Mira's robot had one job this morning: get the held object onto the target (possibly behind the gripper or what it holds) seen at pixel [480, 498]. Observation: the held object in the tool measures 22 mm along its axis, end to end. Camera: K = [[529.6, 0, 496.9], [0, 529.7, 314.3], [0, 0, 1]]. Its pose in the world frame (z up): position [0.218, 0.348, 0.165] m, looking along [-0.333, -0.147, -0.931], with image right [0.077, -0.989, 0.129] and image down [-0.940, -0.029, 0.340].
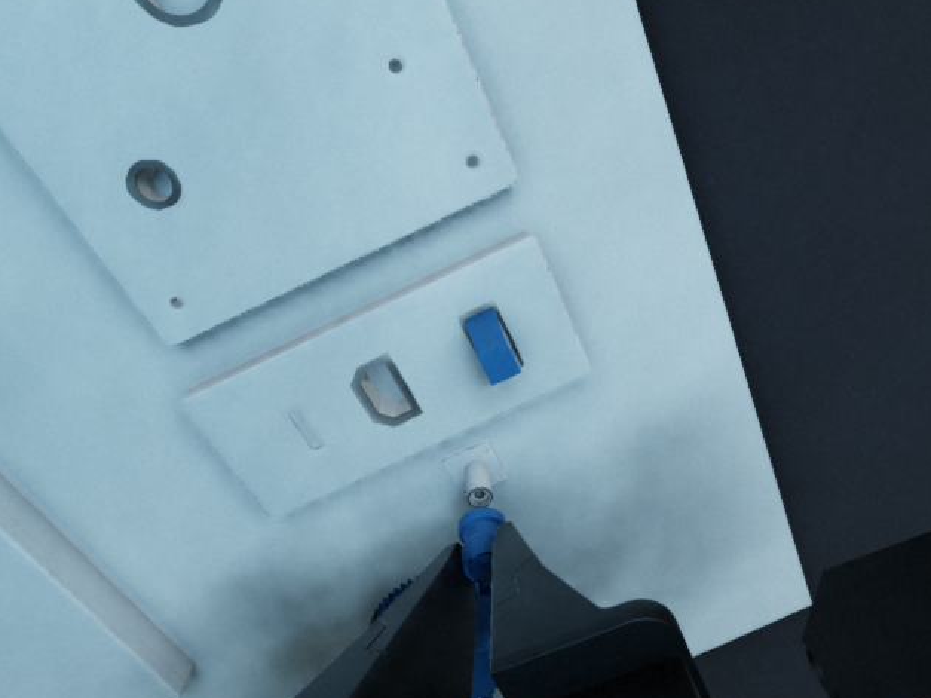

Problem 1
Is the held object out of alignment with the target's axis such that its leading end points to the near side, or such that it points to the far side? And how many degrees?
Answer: 8 degrees to the near side
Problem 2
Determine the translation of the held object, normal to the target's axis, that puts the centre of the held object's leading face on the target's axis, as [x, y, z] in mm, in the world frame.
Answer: [-0.4, -0.7, 0.0]
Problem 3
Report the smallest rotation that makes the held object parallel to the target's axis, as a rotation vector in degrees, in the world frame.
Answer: [0, 8, 0]
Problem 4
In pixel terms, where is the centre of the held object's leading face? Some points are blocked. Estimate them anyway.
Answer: (481, 523)
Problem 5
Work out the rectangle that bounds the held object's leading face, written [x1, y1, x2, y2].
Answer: [457, 506, 505, 540]
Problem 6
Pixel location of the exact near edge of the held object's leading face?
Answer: (479, 506)
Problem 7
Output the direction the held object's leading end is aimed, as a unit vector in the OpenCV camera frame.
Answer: [-0.12, -0.46, 0.88]
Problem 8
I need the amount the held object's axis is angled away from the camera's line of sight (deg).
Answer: 50
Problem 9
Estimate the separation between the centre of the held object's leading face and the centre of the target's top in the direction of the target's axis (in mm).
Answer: 12
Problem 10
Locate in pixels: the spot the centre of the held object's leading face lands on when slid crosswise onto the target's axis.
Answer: (484, 524)
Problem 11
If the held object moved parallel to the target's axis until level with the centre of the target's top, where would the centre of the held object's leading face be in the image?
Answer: (478, 497)
